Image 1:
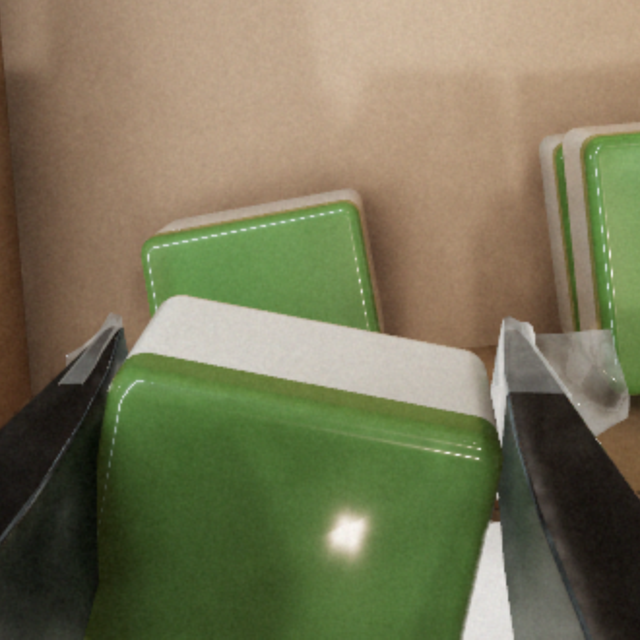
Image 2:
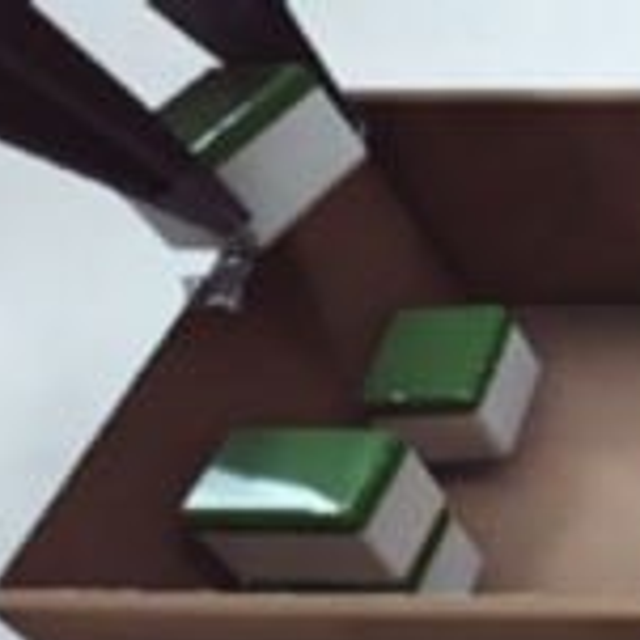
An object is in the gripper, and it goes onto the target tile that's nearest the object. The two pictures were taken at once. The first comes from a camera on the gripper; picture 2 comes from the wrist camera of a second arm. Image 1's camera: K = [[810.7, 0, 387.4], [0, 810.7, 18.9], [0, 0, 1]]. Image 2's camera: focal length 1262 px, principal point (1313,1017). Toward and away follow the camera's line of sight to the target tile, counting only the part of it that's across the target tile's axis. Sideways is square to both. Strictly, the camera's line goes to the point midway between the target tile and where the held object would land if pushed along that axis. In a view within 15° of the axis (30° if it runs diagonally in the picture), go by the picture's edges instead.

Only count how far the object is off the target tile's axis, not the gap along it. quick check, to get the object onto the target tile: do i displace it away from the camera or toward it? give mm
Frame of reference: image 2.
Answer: away from the camera, 7.8 mm

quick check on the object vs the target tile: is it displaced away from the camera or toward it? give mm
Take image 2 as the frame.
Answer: toward the camera, 7.8 mm

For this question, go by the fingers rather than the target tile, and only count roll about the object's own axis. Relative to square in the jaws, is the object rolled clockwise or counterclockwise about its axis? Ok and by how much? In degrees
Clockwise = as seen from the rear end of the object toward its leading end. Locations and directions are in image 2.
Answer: 12 deg clockwise

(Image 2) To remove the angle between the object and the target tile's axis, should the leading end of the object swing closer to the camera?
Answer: No

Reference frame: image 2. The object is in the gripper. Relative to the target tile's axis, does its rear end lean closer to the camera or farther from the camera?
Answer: Farther

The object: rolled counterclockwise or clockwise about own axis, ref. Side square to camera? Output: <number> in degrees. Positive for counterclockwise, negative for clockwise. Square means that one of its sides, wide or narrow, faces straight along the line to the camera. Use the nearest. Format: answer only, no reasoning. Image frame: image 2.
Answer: 31

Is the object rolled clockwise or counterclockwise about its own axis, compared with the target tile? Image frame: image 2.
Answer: Clockwise
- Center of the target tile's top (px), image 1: (260,306)
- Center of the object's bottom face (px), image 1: (304,429)
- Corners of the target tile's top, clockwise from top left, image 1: (136,242), (356,203), (384,370), (163,410)
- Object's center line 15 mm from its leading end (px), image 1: (290,507)
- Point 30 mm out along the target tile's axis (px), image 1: (231,362)
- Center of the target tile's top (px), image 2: (429,350)
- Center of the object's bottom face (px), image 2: (275,205)
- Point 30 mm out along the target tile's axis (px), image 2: (359,246)
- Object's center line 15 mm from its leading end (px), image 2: (221,140)
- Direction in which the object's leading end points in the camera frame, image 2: [0.17, 0.49, 0.85]
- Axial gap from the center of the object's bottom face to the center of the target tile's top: 47.9 mm
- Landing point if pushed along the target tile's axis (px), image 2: (400,380)
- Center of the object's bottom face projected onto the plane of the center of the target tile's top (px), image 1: (329,318)
